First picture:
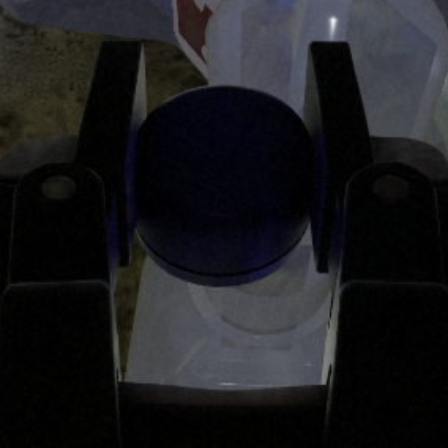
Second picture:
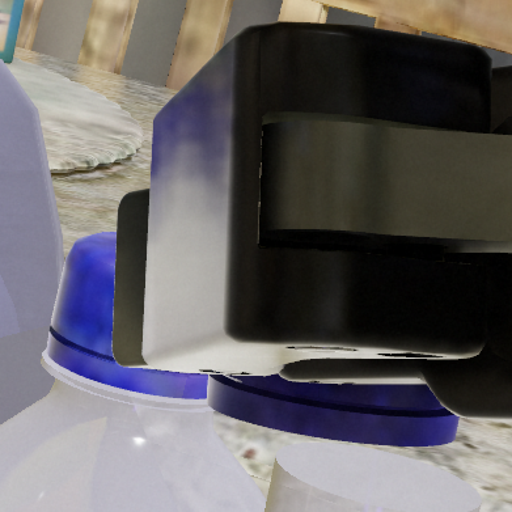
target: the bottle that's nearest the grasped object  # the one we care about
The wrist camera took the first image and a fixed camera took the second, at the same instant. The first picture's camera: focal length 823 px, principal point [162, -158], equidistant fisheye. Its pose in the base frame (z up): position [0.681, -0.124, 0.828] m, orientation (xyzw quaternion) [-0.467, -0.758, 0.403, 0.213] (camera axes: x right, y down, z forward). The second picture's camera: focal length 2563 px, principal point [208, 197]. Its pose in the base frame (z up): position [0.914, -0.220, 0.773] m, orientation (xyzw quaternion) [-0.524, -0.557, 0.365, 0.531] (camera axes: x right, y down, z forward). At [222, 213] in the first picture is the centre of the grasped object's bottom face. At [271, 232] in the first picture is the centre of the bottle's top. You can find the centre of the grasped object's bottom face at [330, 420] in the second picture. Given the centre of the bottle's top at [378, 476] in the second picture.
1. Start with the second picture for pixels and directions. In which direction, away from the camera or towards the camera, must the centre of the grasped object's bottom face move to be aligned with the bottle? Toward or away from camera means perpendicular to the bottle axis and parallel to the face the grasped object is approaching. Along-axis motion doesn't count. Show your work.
The second picture: leading end at [330, 420], bottle at [378, 476]
The first picture: leading end at [222, 213], bottle at [271, 232]
Let g be the gap along the axis, d the offset away from the second picture's camera, and s the offset to the right in the second picture
s ≈ -7.3 mm
In the second picture it looks 5.2 mm out along the axis: 0.97 g + 0.26 d = 5.2
In the first picture it looks 2.6 mm out along the axis: 0.45 g + 0.76 d - 0.47 s = 2.6
Solving: g = 6.7 mm, d = -5.1 mm
So: Away
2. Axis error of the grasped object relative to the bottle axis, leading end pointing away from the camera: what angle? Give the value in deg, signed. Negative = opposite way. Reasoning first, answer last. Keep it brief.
If it were straight, the grasped object would be seen about 76° from end-on
It's seen about 81° from end-on
Its upper end leans 81 - 76 = 5° away from the camera, so its leading end points towards the camera
So: -5
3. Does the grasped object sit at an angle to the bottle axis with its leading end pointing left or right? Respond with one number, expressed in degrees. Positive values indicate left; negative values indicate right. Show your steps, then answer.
Leading end at [330, 420]
10 mm back along its center line: [342, 339]
If it were straight, that would be at [348, 341]
The difference has a component of 6.1 px left
At about 8.27 px/mm, that's 6.1 / 8.27 = 0.7 mm
Its upper end leans asin(0.7 / 10) = 4° that way, so its leading end points right
So: -4
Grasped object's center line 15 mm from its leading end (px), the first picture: [222, 161]
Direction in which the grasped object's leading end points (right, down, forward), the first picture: [0.05, 0.87, 0.49]
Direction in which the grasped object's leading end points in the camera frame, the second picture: [-0.15, 0.99, 0.08]
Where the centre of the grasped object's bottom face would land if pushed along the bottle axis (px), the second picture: [318, 473]
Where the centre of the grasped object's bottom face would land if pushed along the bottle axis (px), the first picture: [222, 230]
